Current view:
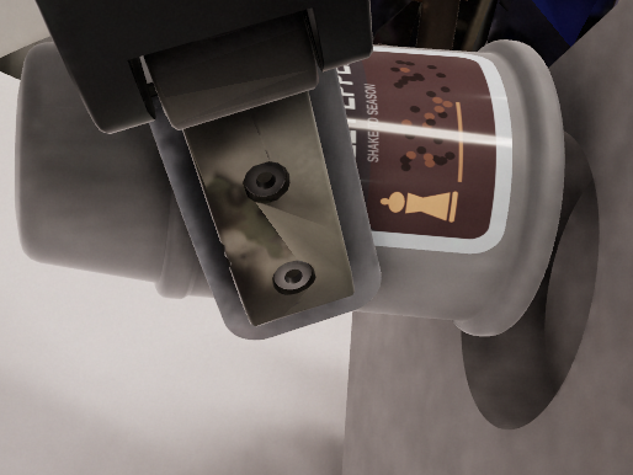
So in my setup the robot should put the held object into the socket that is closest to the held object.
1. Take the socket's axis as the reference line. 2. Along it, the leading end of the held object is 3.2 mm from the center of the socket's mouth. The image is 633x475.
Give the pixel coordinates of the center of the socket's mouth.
(520, 279)
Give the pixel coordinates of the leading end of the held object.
(502, 191)
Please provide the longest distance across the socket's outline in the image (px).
305 px
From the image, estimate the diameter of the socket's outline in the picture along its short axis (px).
129 px
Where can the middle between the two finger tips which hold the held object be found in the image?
(287, 231)
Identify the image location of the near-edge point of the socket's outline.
(592, 298)
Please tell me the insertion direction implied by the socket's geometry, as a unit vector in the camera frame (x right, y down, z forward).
[0.94, 0.12, 0.31]
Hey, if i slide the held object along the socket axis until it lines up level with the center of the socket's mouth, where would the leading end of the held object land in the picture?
(520, 195)
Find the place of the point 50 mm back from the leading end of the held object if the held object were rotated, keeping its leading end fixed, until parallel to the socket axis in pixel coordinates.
(177, 131)
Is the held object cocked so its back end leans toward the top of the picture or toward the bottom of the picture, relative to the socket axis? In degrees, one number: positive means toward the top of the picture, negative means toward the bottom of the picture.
-6
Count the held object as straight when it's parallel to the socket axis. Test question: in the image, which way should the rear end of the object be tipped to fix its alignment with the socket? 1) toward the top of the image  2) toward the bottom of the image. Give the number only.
1
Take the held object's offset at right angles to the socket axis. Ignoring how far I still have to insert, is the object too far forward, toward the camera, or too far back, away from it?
It's too far back.
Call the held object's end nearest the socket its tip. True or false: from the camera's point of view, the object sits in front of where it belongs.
False
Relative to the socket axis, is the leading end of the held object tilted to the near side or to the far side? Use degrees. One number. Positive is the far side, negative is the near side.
0
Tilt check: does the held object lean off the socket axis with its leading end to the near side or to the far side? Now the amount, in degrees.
0°
